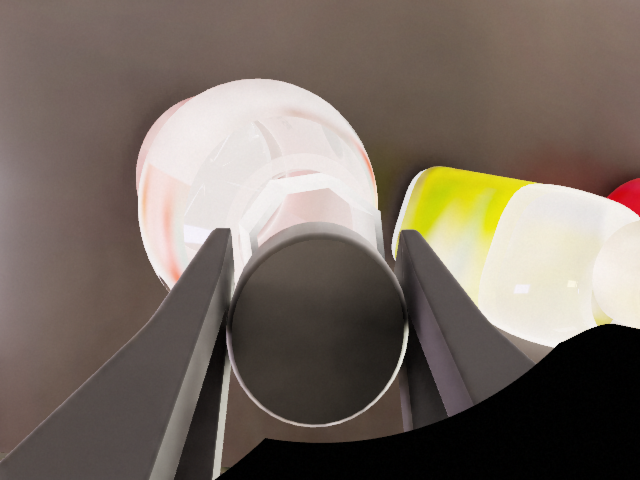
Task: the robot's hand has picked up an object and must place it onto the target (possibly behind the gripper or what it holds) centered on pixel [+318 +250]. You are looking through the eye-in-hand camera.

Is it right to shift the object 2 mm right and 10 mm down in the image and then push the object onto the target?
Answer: No. That move goes the wrong way. Tilt the object's back end 13° right and 3° down in the image, pivoting on its leading end. Shift the object 2 mm right and 10 mm up in the image. Then slide it straight on.
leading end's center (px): [315, 311]
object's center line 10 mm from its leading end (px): [316, 325]
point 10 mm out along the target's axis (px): [333, 261]
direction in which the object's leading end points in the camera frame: [-0.04, -0.13, 0.99]
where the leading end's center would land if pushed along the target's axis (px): [308, 303]
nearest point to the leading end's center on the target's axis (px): [326, 255]
